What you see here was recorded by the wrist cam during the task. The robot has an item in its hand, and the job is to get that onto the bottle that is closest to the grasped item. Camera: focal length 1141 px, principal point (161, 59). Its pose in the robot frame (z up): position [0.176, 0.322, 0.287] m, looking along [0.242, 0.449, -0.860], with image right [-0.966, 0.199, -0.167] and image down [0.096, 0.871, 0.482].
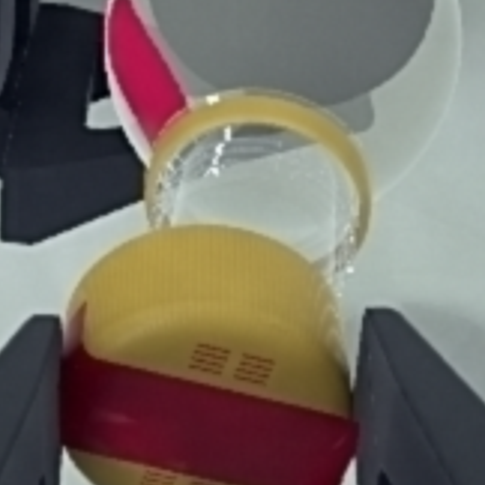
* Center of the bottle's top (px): (247, 263)
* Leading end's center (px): (202, 336)
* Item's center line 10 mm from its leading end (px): (203, 406)
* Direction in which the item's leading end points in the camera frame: [0.02, -0.48, 0.88]
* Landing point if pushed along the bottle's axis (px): (228, 206)

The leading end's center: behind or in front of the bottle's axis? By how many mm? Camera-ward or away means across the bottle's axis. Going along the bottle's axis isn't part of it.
8.3 mm in front

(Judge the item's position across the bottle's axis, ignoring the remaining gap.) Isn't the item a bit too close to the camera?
Yes

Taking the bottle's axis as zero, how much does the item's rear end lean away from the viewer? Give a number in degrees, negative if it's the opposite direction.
-2

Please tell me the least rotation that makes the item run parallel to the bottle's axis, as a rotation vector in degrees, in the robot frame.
[1, 8, 0]

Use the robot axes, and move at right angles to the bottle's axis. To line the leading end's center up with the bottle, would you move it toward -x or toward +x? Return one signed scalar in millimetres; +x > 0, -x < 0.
-0.9

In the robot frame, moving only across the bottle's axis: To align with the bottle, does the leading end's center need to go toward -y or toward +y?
+y

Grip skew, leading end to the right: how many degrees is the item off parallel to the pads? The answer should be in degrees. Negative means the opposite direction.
0

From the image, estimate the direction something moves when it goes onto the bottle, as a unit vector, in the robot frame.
[0.00, 0.00, -1.00]

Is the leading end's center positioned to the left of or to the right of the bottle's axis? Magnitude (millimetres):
3.6 mm left

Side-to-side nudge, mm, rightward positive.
3.6 mm
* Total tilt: 8°
